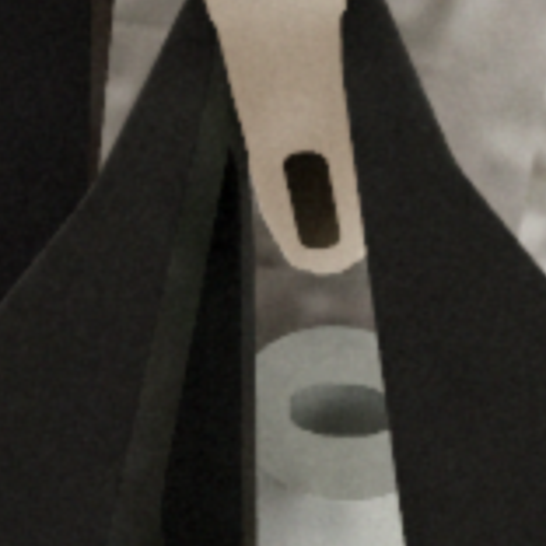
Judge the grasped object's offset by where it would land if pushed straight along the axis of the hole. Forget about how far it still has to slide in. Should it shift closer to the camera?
Yes

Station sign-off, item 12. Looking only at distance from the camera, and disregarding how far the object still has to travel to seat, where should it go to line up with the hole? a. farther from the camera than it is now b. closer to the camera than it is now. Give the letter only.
b

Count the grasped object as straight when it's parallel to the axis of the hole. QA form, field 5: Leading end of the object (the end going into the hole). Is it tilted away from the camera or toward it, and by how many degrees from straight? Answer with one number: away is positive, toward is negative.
10.9°

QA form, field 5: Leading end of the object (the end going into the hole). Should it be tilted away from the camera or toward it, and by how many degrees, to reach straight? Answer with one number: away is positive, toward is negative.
-10.9°

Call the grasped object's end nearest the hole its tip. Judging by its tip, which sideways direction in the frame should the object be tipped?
Left

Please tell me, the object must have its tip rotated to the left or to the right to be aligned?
To the left.

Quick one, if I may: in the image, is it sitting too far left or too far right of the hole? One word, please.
left

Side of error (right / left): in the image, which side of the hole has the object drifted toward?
Left

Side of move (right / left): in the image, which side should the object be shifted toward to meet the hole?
Right
